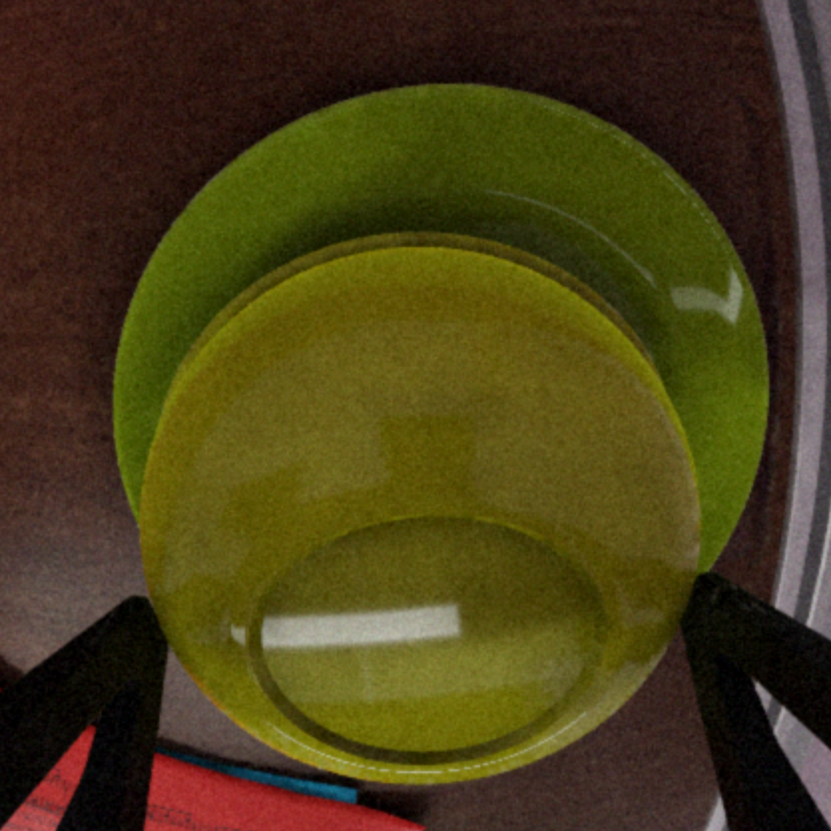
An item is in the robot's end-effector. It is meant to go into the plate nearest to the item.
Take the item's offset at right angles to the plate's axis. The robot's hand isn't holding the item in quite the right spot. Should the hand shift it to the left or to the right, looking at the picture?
It should shift it to the right.
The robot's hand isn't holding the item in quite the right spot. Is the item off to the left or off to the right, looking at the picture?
It's off to the left.
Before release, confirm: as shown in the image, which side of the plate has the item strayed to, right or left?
Left
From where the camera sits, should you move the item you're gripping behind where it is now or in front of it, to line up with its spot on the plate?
In front
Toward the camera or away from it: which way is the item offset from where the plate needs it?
Away
